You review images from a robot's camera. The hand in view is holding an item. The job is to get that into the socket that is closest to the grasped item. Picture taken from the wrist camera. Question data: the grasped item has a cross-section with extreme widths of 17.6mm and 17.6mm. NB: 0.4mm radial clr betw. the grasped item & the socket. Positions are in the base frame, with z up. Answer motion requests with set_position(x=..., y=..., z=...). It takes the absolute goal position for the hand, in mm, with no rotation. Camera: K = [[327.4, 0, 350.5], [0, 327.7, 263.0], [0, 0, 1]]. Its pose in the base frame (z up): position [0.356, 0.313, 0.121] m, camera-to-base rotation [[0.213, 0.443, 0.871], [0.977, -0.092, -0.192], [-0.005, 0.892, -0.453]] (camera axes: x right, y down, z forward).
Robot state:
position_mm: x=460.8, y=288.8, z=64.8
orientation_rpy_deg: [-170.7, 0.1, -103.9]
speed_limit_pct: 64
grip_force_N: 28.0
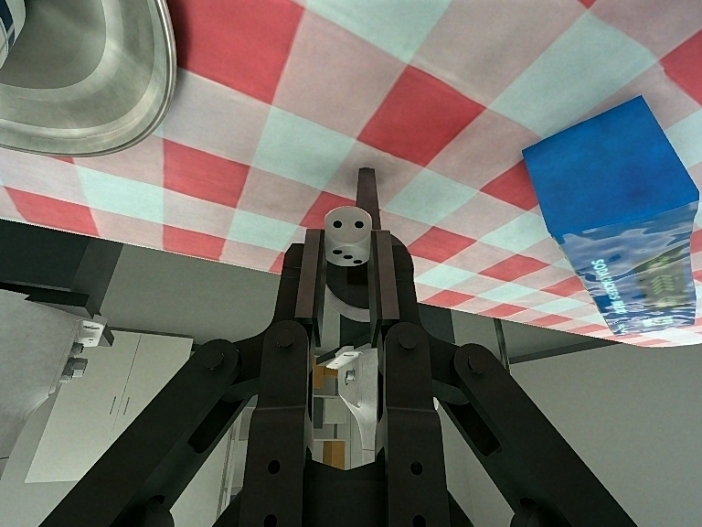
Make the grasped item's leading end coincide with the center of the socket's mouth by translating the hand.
set_position(x=473.3, y=295.3, z=67.5)
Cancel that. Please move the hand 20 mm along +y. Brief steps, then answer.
Now at x=460.8, y=288.8, z=64.8
Move by x=0.0, y=20.0, z=0.0
x: 460.8 + 0.0 = 460.8
y: 288.8 + 20.0 = 308.8
z: 64.8 + 0.0 = 64.8
Answer: set_position(x=460.8, y=308.8, z=64.8)
